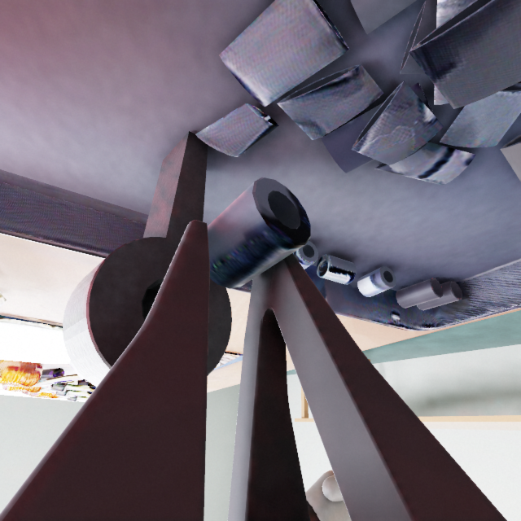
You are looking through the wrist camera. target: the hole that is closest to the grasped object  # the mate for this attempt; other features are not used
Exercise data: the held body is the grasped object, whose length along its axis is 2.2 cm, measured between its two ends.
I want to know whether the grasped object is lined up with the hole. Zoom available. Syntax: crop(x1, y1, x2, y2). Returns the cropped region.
crop(80, 160, 340, 420)
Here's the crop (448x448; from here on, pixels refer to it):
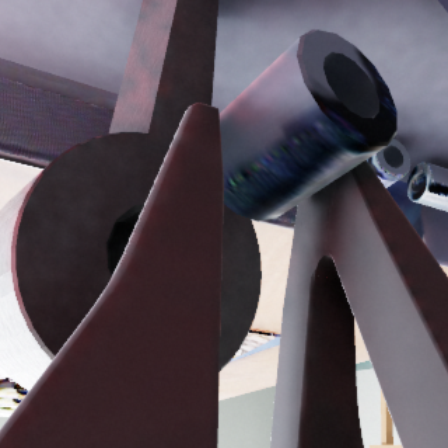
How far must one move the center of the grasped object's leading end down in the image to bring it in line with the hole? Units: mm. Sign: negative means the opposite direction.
6.1
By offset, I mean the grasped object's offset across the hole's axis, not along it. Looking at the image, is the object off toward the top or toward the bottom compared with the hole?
It's off toward the top of the image.
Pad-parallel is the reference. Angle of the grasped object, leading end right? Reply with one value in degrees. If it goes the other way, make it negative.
-15
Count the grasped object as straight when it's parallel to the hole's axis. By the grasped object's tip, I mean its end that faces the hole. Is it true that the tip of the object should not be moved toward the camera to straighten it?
Yes
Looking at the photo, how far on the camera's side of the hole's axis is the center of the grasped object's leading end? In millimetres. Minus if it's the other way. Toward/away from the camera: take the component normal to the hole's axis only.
0.5
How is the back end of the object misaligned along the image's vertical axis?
Tilted up
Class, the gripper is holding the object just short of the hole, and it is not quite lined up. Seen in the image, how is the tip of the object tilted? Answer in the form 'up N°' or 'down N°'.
down 8°
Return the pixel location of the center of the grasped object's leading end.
(245, 169)
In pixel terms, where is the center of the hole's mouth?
(158, 255)
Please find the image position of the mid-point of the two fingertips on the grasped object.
(263, 151)
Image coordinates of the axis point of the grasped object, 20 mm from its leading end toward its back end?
(340, 91)
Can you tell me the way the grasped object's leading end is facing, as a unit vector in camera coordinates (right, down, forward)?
[-0.64, 0.46, 0.62]
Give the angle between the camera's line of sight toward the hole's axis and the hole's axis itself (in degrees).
31°
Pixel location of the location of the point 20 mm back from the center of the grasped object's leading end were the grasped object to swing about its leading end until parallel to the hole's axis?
(347, 114)
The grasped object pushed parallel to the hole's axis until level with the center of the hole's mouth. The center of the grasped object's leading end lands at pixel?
(140, 226)
